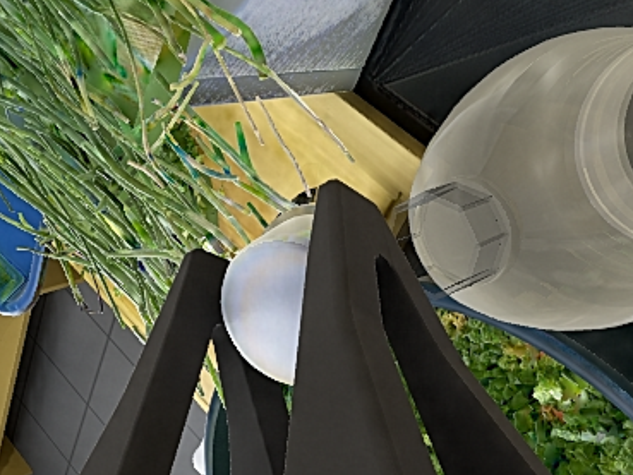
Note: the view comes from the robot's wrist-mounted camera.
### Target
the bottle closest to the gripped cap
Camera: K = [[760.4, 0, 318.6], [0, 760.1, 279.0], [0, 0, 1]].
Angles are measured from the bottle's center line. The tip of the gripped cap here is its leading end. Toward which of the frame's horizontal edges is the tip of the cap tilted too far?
Toward the top edge
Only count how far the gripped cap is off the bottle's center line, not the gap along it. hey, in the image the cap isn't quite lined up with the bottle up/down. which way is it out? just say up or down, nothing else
up
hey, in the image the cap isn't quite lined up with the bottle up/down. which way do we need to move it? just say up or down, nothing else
down
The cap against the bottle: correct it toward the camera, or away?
toward the camera
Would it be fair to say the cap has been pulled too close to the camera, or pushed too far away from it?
pushed
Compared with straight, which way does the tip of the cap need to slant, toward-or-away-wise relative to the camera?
Toward the camera
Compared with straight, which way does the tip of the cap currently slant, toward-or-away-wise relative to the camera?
Away from the camera
